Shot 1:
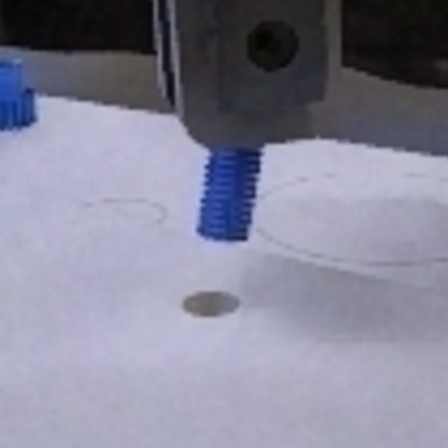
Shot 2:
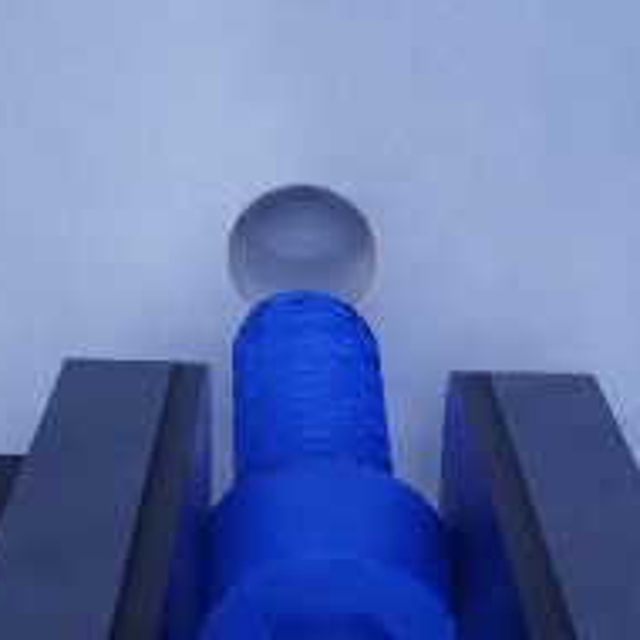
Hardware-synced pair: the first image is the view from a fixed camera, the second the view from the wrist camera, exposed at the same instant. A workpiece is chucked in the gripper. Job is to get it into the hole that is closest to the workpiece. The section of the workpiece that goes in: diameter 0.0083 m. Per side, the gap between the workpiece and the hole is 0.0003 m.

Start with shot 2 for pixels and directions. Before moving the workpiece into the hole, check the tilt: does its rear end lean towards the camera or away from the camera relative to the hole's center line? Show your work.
If it were straight, the workpiece would be seen about 20° from end-on
It's seen about 31° from end-on
Its rear end leans 31 - 20 = 11° away from the camera, so its leading end points towards the camera
Answer: away
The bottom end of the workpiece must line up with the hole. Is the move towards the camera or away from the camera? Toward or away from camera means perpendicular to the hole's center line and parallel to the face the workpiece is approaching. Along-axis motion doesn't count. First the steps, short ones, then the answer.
Shot 2: leading end at (305,351), hole at (302,257)
Shot 1: leading end at (222,234), hole at (211,303)
Let g be the gap along the axis, d the offset away from shot 2's camera, and s the offset to the right in shot 2
s ≈ 0.4 mm
In shot 2 it looks 5.3 mm out along the axis: 0.3 g + 0.95 d = 5.3
In shot 1 it looks 10.3 mm out along the axis: 0.9 g + 0.07 d + 0.43 s = 10.3
Solving: g = 11.1 mm, d = 2.1 mm
Answer: towards
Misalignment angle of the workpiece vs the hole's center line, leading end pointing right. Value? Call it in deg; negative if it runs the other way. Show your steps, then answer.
Leading end at (305,351)
20 mm back along its center line: (322,560)
If it were straight, that would be at (303,494)
The difference has a component of 20.9 px right
At about 20.47 px/mm, that's 20.9 / 20.47 = 1.0 mm
Its rear end leans asin(1.0 / 20) = 3° that way, so its leading end points left
Answer: -3
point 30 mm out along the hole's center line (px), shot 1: (206,114)
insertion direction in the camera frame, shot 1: [0.01, 0.97, 0.24]
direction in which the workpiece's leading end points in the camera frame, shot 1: [-0.16, 0.98, 0.15]
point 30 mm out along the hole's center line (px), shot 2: (296,446)
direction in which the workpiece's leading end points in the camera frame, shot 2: [-0.09, -0.58, 0.81]
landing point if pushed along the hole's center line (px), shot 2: (307,289)
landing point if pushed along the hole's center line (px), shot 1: (223,300)
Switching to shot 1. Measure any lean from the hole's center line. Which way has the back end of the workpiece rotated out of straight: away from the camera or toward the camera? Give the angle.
Away from the camera, 5°
